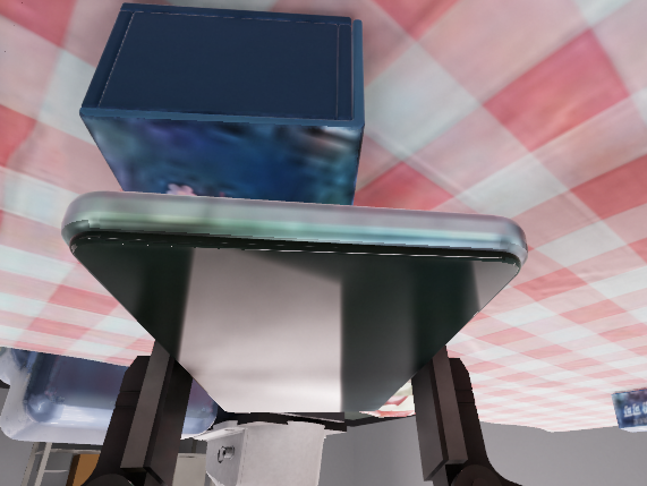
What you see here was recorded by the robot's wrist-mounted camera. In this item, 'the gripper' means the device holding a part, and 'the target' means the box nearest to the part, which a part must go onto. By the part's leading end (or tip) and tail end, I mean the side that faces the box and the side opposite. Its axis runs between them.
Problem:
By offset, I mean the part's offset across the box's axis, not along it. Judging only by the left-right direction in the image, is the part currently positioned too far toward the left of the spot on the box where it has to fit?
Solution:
No
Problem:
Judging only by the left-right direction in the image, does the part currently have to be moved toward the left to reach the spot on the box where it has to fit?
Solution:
Yes
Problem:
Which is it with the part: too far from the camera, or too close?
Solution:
Too close to the camera, 8.7 mm.
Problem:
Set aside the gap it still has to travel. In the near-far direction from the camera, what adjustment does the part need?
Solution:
Move it farther from the camera.
